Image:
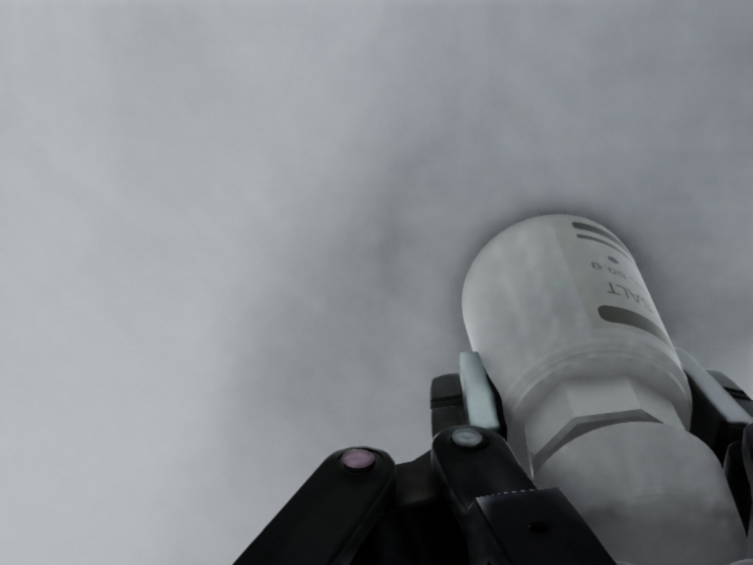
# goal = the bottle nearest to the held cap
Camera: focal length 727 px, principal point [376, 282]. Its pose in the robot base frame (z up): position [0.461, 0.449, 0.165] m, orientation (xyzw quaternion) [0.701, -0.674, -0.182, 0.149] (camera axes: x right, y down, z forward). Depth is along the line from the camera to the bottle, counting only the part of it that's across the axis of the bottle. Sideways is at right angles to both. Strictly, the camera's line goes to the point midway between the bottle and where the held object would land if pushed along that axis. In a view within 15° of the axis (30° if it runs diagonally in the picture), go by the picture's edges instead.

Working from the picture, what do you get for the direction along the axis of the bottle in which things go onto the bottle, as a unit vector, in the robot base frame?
[0.00, 0.00, -1.00]

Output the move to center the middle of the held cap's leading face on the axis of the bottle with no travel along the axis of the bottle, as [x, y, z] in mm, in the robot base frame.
[2.1, 1.2, 0.0]

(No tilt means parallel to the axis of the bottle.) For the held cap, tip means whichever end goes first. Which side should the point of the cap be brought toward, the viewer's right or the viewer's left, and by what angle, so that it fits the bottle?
The viewer's right, 2°

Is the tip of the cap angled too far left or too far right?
Too far left

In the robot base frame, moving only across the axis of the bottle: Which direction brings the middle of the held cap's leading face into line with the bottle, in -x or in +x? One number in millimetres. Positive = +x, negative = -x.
2

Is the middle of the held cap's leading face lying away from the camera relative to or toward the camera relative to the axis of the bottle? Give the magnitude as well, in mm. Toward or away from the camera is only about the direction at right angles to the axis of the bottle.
2 mm away
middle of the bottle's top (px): [611, 474]
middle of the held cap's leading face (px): [623, 504]
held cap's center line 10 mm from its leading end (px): [641, 550]
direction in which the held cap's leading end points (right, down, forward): [0.03, -0.44, 0.90]
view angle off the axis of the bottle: 43 deg

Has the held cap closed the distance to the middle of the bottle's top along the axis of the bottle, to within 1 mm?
no
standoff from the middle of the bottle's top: 5 mm
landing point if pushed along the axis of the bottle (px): [616, 484]
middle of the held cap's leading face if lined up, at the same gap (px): [618, 494]
